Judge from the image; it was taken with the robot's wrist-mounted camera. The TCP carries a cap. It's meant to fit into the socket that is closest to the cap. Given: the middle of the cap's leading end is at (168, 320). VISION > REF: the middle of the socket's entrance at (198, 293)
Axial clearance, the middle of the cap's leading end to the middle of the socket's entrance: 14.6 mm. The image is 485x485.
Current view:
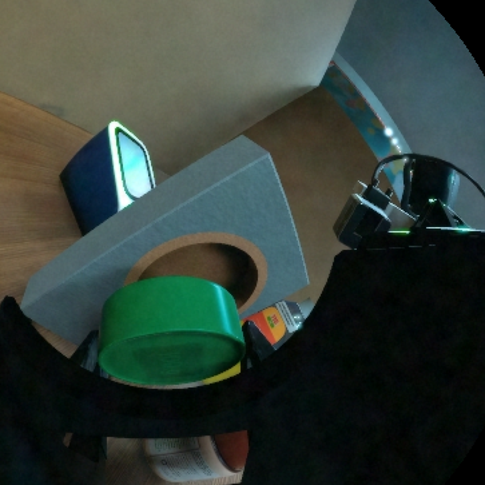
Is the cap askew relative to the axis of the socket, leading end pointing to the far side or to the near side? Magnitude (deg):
2.5° to the near side
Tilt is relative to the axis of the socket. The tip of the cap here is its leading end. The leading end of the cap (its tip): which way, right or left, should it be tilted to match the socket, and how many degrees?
Left, 3.6°
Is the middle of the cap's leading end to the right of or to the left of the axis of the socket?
left
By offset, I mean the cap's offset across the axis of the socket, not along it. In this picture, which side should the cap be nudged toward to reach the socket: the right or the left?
It should be nudged toward the right.
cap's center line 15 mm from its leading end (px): (170, 347)
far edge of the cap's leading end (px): (177, 347)
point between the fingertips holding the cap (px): (170, 335)
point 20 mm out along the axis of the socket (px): (206, 323)
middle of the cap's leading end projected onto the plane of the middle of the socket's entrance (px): (165, 297)
